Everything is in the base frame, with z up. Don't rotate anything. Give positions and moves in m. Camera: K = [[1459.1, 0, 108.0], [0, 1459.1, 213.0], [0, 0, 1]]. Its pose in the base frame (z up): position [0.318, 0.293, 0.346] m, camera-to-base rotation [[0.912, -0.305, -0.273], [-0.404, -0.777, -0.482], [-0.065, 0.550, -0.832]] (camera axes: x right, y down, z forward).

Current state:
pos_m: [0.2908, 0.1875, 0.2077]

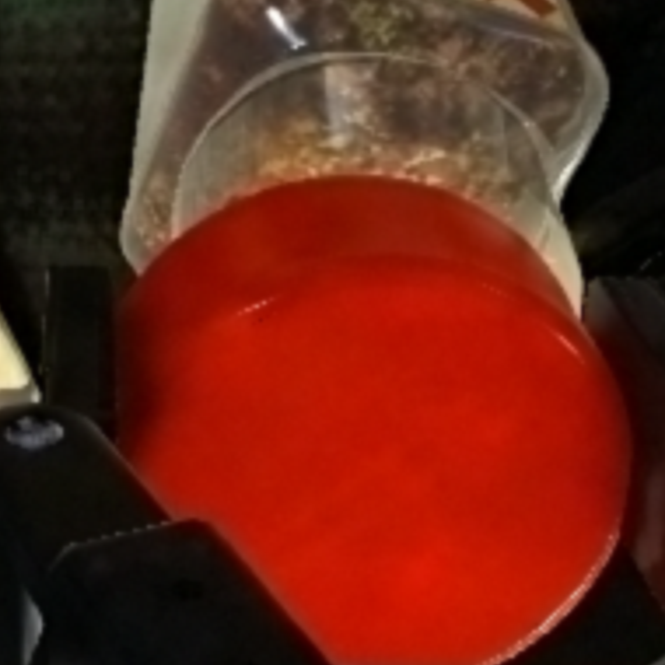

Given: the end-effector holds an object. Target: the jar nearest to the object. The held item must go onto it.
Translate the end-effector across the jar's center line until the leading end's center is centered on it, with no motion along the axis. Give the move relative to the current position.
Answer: [0.0055, -0.0010, 0.0000]
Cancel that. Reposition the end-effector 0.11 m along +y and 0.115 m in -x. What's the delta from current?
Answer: [-0.1150, 0.1100, 0.0000]
